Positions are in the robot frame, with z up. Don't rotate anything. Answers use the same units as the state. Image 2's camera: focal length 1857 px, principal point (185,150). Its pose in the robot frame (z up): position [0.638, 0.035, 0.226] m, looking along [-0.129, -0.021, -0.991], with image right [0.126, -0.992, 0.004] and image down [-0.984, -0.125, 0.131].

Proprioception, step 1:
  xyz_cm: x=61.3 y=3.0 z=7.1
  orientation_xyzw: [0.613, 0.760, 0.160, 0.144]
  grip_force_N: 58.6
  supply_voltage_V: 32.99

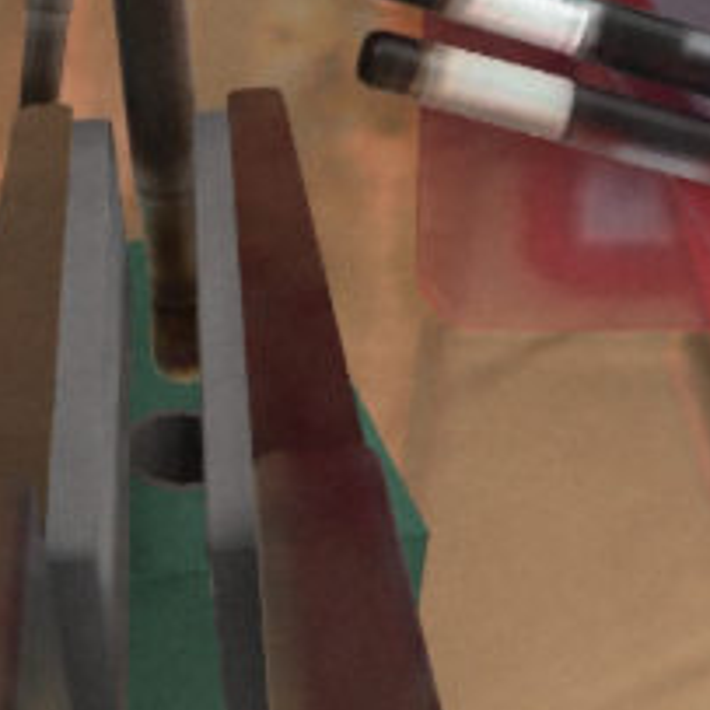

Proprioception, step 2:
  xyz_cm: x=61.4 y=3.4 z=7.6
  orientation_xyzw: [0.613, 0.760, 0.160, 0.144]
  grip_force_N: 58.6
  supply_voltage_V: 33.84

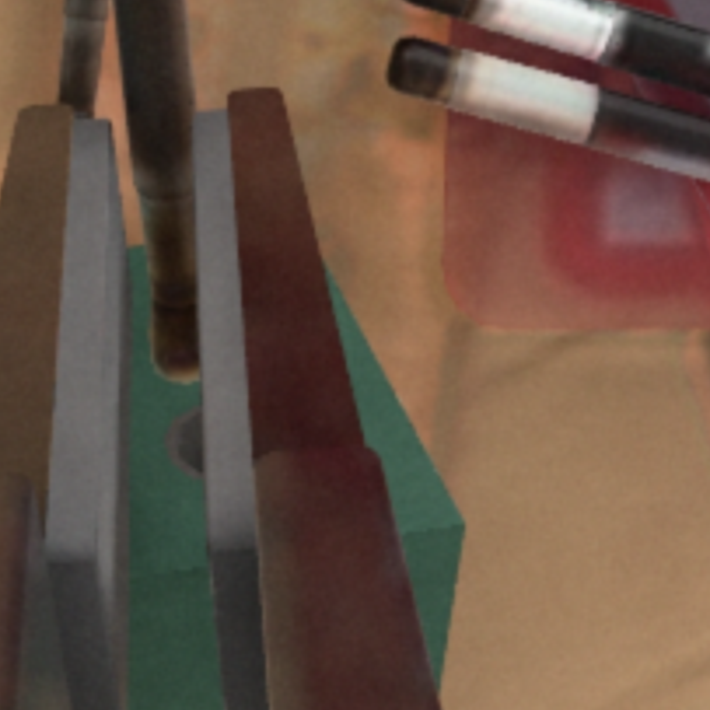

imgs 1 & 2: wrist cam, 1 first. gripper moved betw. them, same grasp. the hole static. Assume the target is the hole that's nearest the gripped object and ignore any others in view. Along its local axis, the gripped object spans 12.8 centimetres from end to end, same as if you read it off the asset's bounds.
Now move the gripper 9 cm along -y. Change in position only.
x=0.0 y=-9.0 z=0.0

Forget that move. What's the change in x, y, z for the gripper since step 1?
x=0.1 y=0.4 z=0.5

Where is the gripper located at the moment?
x=61.4 y=3.4 z=7.6
